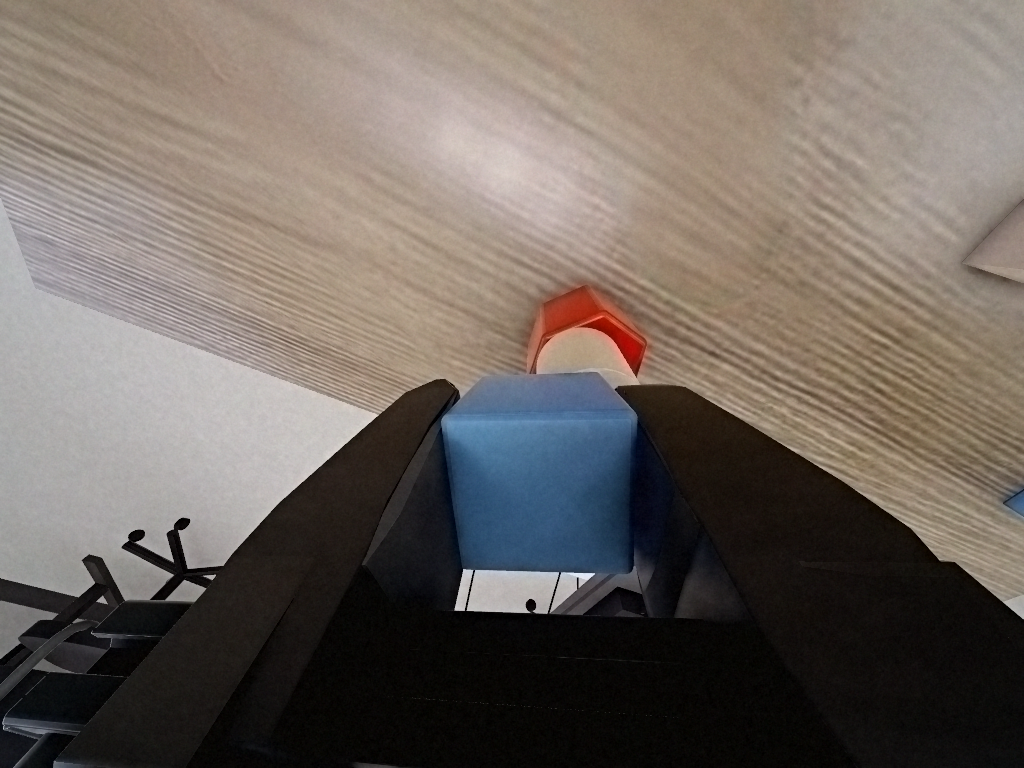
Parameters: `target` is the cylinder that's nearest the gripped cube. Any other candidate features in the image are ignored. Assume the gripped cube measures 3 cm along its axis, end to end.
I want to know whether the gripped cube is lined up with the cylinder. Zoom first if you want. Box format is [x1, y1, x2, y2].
[310, 220, 700, 610]
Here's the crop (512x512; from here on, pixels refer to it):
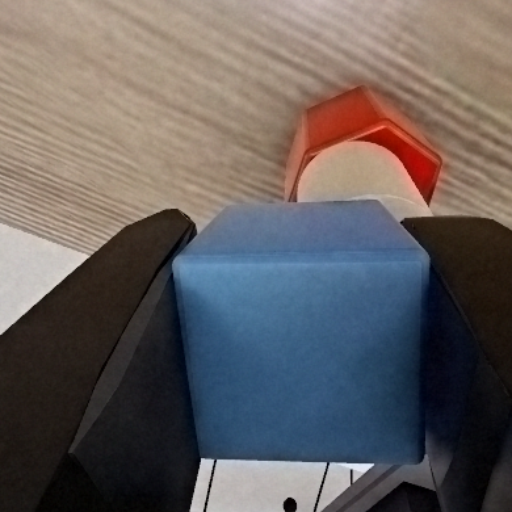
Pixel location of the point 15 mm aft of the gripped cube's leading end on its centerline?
[302, 309]
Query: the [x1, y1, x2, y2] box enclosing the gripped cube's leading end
[222, 196, 381, 340]
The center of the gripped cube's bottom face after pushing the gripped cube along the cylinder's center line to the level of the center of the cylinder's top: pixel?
[303, 260]
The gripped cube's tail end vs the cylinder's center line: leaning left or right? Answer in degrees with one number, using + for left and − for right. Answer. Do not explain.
-1
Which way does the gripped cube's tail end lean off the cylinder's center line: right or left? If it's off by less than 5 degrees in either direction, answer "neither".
neither
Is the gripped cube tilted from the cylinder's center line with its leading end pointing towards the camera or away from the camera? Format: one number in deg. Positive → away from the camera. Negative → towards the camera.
17
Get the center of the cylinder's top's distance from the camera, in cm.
8.1 cm
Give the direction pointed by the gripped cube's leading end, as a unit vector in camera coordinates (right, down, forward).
[0.10, -0.23, 0.97]
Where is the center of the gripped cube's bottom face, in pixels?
[303, 273]
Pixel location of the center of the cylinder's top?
[370, 260]
